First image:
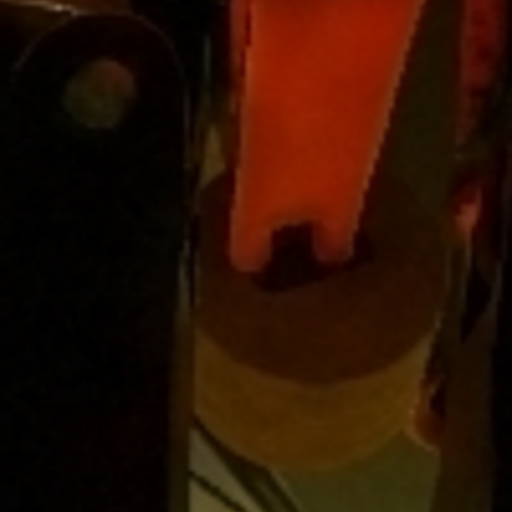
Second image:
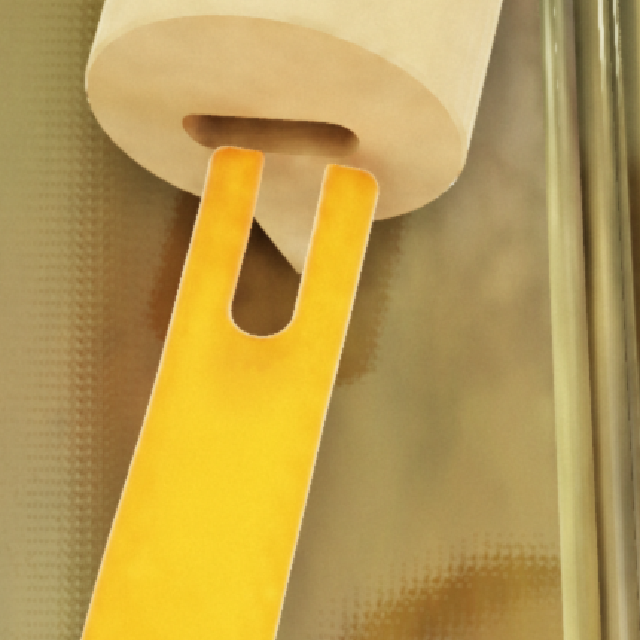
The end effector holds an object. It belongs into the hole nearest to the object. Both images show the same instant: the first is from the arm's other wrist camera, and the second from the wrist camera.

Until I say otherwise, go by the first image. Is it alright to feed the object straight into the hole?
Not yet. Tilt the object's back end 9 degrees away from the camera, pivoting on its leading end. Roll it 14 degrees counterclockwise, as seen from its back end. Shift the object 4 mm right and 1 mm away from the camera. Then push it straight in.
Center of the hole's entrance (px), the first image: (312, 259)
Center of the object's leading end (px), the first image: (289, 253)
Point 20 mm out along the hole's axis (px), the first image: (319, 205)
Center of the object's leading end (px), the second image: (296, 164)
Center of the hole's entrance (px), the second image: (269, 136)
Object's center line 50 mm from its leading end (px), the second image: (204, 545)
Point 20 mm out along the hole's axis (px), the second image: (230, 287)
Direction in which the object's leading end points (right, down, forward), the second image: [0.24, -0.93, 0.28]
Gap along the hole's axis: 3 mm
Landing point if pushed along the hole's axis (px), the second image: (301, 144)
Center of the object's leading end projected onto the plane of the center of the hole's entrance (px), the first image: (289, 259)
